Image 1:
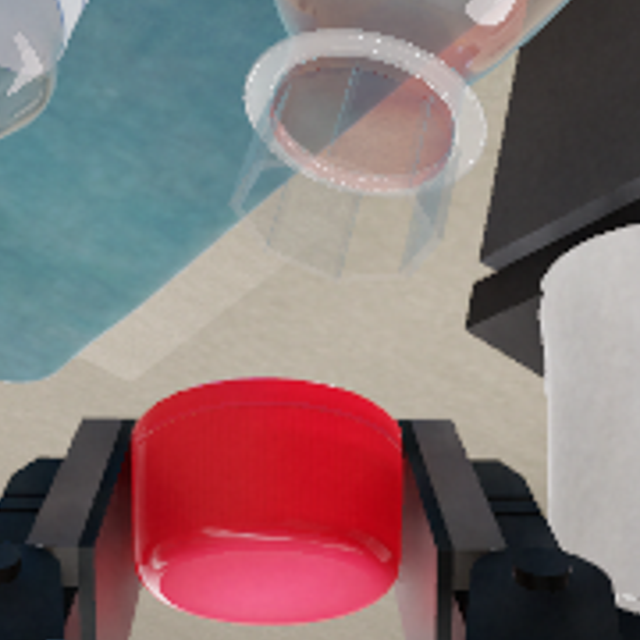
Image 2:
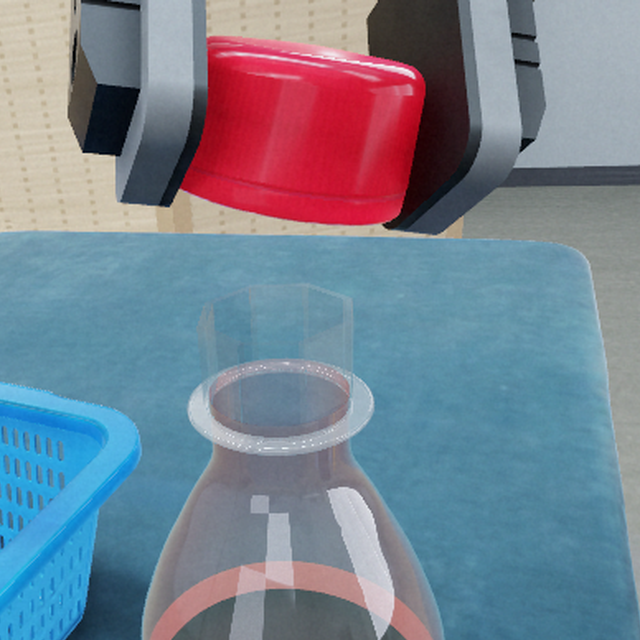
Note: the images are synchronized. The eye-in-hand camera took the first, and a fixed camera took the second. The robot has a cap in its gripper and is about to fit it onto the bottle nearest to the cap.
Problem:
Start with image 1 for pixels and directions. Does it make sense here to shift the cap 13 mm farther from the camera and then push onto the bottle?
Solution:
Not yet. That move goes the wrong way. Tilt the cap's tail end 14.7° left, pivoting on its leading end. Move the cap 13 mm closer to the camera. Then guide it straight on.
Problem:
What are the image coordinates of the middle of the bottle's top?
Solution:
[333, 222]
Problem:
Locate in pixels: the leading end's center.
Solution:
[266, 438]
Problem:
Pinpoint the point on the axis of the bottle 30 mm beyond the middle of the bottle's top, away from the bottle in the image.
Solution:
[271, 444]
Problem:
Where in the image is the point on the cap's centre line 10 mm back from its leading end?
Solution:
[266, 520]
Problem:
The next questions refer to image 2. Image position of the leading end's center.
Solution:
[279, 191]
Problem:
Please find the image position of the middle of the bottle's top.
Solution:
[275, 312]
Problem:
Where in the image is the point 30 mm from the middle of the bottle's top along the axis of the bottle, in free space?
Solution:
[268, 124]
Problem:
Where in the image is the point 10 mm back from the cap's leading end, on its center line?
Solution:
[296, 115]
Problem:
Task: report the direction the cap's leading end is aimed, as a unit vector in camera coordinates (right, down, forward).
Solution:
[-0.13, 0.88, 0.46]
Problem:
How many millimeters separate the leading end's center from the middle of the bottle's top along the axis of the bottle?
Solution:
23 mm
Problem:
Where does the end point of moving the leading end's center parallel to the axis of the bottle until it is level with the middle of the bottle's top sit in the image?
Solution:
[284, 347]
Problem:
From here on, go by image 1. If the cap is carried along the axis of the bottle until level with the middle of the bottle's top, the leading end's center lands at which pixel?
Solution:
[312, 276]
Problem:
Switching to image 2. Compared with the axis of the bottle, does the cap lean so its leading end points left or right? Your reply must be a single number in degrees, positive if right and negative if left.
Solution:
-14.3
